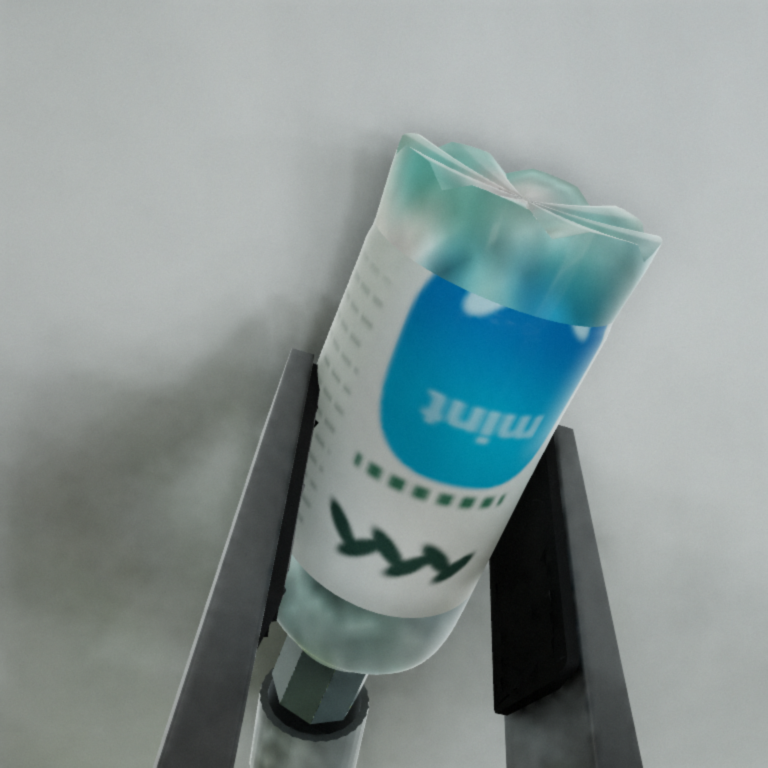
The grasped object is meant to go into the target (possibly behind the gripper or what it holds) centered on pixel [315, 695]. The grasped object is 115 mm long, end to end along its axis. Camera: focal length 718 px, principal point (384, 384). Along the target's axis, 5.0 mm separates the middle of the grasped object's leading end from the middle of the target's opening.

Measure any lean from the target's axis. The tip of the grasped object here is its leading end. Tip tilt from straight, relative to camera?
5° away from the camera.
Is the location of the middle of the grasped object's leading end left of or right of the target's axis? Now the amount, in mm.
Left, 0.4 mm
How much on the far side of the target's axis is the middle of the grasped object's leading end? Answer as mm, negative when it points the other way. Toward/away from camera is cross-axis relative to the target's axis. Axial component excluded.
-1.9
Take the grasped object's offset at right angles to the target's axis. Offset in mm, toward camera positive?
1.9 mm
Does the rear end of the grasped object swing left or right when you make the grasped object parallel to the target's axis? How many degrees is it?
Left, 9°
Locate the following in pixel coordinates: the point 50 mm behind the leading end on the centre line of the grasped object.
(389, 512)
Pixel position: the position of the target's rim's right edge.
(361, 703)
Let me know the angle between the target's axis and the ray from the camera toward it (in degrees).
45°
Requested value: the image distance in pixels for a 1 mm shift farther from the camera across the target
3.5
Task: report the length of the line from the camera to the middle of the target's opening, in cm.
17.7 cm
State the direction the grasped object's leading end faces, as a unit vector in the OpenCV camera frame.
[-0.33, 0.84, 0.44]
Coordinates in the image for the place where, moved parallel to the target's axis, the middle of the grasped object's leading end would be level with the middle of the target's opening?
(311, 701)
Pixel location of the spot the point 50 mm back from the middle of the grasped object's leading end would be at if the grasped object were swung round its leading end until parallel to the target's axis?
(350, 488)
